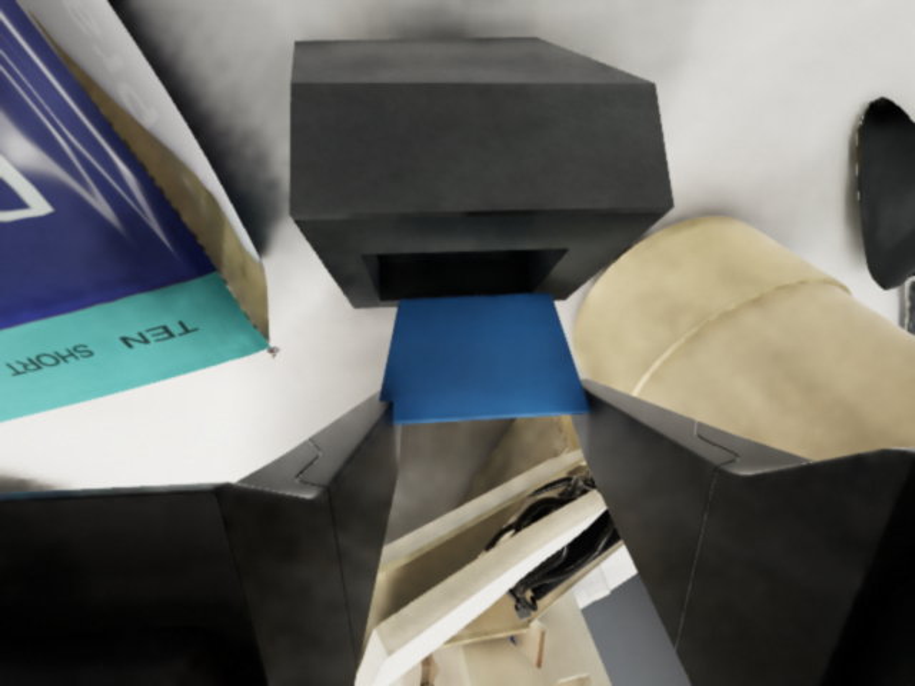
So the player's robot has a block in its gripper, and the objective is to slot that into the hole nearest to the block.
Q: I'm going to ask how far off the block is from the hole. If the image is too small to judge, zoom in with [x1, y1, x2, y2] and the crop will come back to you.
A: [370, 110, 750, 490]
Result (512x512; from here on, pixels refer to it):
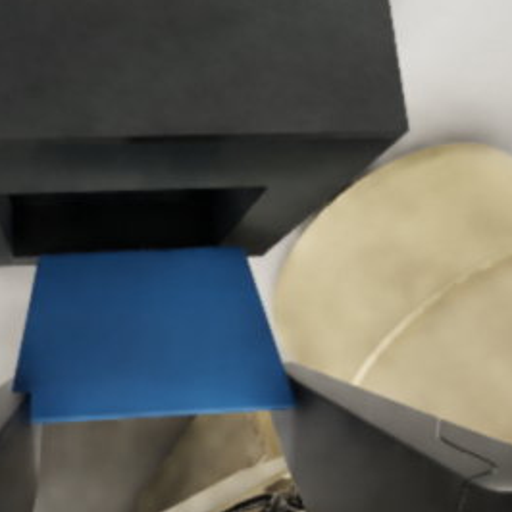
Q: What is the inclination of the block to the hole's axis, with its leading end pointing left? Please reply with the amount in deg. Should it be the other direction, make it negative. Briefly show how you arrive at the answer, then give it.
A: Leading end at [135, 269]
20 mm back along its center line: [141, 368]
If it were straight, that would be at [142, 368]
The difference has a component of 0.5 px left
At about 5.09 px/mm, that's 0.5 / 5.09 = 0.1 mm
Its tail end leans asin(0.1 / 20) = 0° that way
Final answer: 0
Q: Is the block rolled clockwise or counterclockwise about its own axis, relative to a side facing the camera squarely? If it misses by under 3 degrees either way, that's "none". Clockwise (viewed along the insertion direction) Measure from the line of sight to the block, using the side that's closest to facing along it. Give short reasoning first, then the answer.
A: Across its leading end, its midline runs from [45, 273] to [225, 265]
Square to the camera, that would run from [45, 275] to [226, 263]
So it's rolled about 5° clockwise
Final answer: Clockwise
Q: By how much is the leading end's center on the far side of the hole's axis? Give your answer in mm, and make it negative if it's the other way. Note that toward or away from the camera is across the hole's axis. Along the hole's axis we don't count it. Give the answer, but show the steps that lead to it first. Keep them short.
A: Leading end at [135, 269], hole at [121, 227]
Gap along the axis ≈ 4.3 mm
Pushed straight in, it lands at [134, 249]
Its miss has a component of 22.6 px away from the camera
Scale that way ≈ 1.55 px/mm
Offset = 22.6 / 1.55 = 14.6 mm
Final answer: 14.6
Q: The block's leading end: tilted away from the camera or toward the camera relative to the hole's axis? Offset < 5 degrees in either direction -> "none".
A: none
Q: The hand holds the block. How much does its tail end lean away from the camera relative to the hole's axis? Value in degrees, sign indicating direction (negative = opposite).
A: 2
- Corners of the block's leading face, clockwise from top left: [36, 253], [246, 244], [209, 281], [51, 288]
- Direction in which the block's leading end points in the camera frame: [-0.05, -0.99, 0.14]
